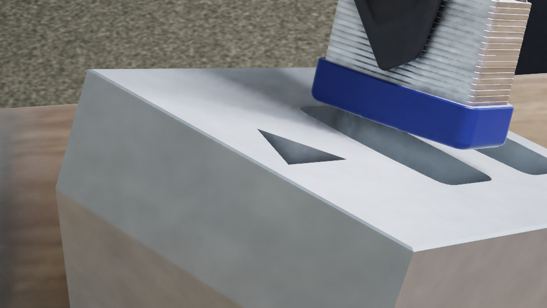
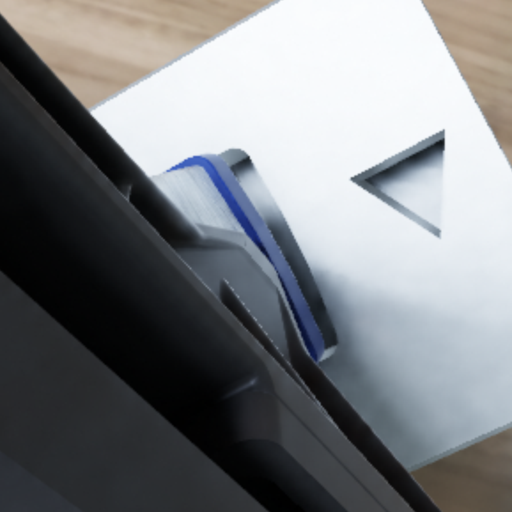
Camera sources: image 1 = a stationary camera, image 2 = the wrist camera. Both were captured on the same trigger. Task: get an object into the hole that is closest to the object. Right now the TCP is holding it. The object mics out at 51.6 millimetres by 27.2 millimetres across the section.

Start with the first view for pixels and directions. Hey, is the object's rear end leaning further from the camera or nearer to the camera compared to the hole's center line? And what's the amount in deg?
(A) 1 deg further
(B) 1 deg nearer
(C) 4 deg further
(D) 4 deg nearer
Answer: C
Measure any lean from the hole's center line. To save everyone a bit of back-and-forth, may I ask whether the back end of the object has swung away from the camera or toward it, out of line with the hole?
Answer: Away
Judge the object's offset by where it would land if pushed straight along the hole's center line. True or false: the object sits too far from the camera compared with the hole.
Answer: True
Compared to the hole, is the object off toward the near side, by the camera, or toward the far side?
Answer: Toward the far side, 1.4 mm.
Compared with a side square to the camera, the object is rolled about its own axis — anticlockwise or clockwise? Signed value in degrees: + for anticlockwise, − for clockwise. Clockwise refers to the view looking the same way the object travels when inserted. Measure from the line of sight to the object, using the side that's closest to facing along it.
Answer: -31
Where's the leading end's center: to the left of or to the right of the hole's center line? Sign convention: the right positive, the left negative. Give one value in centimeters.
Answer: 0.10
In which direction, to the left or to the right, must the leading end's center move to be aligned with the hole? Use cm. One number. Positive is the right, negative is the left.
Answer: -0.10
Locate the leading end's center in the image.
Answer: [405, 123]
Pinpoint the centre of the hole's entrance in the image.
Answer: [394, 143]
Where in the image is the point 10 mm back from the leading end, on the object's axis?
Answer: [413, 87]
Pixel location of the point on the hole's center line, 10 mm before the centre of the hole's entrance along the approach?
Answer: [406, 108]
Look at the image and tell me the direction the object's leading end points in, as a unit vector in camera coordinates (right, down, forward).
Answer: [-0.20, 0.96, 0.21]
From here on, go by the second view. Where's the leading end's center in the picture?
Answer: [229, 273]
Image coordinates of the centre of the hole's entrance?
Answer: [244, 268]
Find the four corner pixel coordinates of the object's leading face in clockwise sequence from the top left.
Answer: [125, 201], [223, 144], [336, 348], [234, 400]
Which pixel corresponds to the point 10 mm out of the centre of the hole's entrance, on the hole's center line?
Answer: [229, 272]
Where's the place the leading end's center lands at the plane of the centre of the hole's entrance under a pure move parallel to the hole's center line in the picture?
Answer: [237, 271]
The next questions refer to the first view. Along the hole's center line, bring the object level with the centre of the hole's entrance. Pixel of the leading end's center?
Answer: [398, 143]
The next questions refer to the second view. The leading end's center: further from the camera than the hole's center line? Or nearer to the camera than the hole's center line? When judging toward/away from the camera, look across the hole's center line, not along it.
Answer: Further
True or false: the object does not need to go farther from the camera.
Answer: True
